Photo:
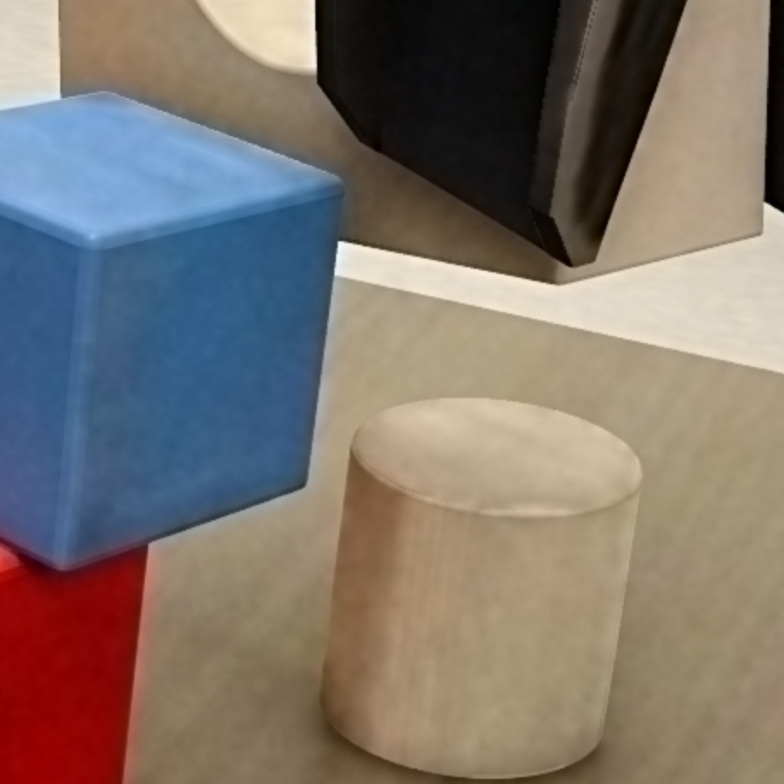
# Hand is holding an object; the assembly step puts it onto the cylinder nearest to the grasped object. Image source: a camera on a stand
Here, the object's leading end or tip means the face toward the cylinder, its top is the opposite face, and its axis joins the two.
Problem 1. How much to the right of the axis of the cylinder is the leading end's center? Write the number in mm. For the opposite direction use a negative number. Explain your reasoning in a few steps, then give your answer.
Leading end at (403, 209), cylinder at (497, 451)
Gap along the axis ≈ 28.2 mm
Pushed straight on, it lands at (366, 488)
Its miss has a component of 125.2 px to the left
Scale that way ≈ 10.22 px/mm
Offset = 125.2 / 10.22 = 12.3 mm
=> -12.3

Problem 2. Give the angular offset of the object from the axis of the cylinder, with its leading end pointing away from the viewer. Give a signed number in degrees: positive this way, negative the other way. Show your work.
If it were straight, the object would be seen about 72° from end-on
It's seen about 78° from end-on
Its top leans 78 - 72 = 6° away from the viewer, so its leading end points toward the viewer
=> -6

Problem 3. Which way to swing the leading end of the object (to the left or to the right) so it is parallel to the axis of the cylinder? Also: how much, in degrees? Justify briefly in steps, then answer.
Leading end at (403, 209)
10 mm back along its center line: (403, 101)
If it were straight, that would be at (416, 105)
The difference has a component of 14.4 px to the left
At about 11.0 px/mm, that's 14.4 / 11.0 = 1.3 mm
Its top leans asin(1.3 / 10) = 7° that way, so its leading end points to the right
=> left, 7 deg

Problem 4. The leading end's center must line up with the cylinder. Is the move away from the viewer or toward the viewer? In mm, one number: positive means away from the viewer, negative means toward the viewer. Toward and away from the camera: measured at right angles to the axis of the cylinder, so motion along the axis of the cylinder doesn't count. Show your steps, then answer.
Leading end at (403, 209), cylinder at (497, 451)
Gap along the axis ≈ 28.2 mm
Pushed straight on, it lands at (366, 488)
Its miss has a component of 54.7 px toward the viewer
Scale that way ≈ 3.92 px/mm
Offset = 54.7 / 3.92 = 14.0 mm
=> 14.0
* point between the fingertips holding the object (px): (610, 189)
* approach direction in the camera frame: [-0.15, 0.91, 0.39]
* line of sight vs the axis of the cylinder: 68 deg
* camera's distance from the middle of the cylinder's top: 31.3 cm
